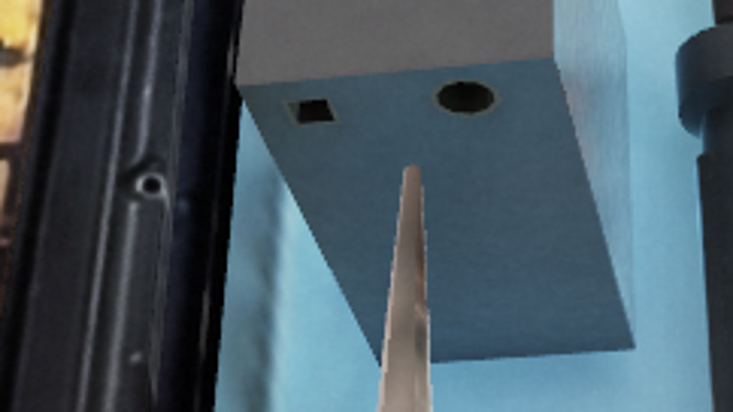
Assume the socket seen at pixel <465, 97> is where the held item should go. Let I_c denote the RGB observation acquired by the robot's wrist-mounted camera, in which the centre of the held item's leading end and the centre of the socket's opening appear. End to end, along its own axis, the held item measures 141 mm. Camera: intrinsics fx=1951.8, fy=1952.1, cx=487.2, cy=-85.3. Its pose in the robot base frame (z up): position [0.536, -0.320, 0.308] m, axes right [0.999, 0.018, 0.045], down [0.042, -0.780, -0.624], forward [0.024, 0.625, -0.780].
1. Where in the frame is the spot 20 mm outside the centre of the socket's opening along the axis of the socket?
(461,246)
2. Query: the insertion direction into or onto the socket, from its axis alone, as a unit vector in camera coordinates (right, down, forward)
[0.02, -0.78, 0.62]
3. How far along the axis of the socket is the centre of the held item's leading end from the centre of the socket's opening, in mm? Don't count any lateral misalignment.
12.5 mm
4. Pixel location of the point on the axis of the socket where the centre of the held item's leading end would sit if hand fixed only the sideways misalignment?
(462,188)
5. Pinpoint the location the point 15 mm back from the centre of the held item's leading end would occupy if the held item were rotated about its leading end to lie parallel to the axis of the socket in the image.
(407,289)
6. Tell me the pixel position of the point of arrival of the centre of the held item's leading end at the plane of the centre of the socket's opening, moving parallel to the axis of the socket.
(417,79)
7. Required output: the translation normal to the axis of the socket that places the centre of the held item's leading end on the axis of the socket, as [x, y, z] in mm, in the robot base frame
[5.8, 0.0, -3.6]
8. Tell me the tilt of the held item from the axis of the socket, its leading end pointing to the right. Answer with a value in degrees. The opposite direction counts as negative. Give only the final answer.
-1
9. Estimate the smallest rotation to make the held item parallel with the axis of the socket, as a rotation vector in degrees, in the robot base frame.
[12, 0, -1]
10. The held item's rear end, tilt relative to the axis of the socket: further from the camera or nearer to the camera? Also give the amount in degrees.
Nearer, 12 deg
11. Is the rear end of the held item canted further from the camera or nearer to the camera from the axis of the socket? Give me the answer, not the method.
Nearer
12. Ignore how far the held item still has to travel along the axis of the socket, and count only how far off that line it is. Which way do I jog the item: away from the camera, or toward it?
away
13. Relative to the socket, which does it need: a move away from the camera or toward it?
away
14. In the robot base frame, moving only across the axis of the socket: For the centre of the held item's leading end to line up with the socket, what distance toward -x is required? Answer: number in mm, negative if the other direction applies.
-5.8
